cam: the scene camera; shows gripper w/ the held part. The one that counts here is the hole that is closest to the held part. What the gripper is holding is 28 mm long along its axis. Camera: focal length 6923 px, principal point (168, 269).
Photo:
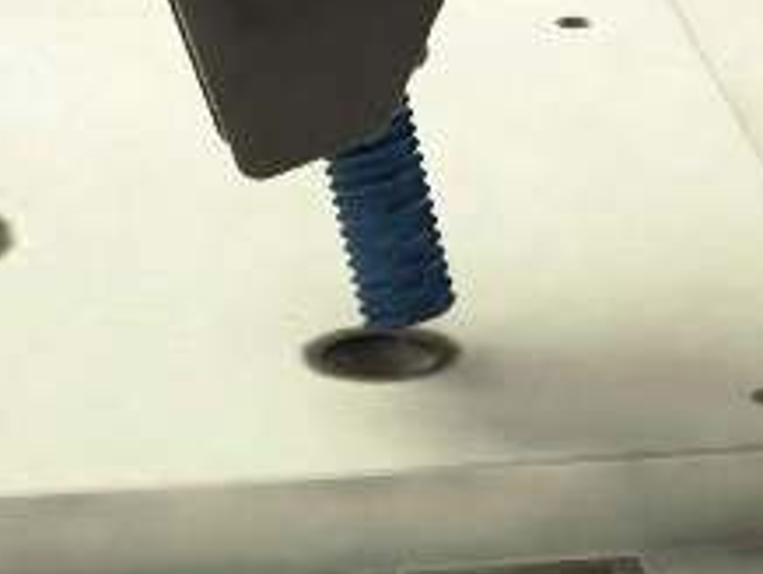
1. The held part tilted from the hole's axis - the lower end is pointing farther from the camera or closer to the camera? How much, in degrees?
Closer, 9 degrees
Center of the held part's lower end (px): (410, 316)
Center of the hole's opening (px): (379, 354)
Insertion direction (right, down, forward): [0.02, 0.93, 0.36]
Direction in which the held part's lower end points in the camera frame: [0.22, 0.95, 0.20]
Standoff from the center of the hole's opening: 3.4 mm
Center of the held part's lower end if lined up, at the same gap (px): (379, 315)
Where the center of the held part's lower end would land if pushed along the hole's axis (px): (410, 354)
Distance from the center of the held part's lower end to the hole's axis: 2.5 mm
